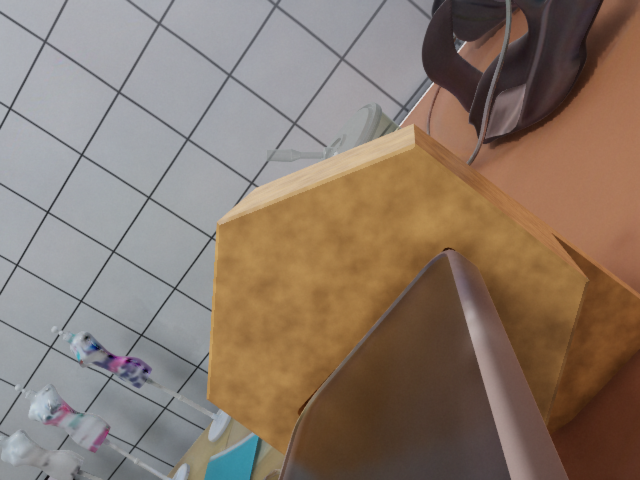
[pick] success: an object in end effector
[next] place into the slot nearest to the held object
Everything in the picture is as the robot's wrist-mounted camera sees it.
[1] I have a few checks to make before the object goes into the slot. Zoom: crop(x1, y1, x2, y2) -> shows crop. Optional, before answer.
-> crop(250, 90, 640, 480)
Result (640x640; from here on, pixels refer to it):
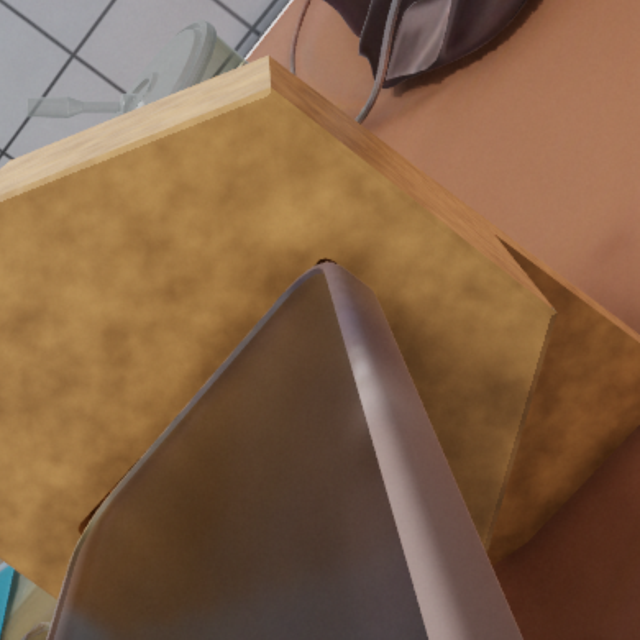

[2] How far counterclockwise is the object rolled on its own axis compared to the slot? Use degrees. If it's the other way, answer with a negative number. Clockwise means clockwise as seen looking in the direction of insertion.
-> 1

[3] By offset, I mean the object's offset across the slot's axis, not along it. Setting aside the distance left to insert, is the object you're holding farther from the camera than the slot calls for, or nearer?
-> Nearer

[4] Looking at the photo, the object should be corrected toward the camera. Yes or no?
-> No

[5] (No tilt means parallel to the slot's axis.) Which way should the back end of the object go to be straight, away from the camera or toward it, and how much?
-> Away from the camera, 2 degrees.

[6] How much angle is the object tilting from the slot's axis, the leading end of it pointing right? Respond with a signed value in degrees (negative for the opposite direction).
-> -1

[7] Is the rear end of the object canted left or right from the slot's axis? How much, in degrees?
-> Right, 1°
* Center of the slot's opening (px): (214, 420)
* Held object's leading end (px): (215, 410)
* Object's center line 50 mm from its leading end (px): (206, 563)
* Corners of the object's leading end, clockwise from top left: (300, 269), (347, 304), (139, 537), (96, 506)
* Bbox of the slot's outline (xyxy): [74, 253, 376, 563]
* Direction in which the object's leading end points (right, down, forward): [0.13, -0.27, 0.95]
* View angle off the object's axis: 26°
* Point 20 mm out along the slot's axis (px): (209, 473)
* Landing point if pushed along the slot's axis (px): (216, 403)
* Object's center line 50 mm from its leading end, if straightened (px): (200, 573)
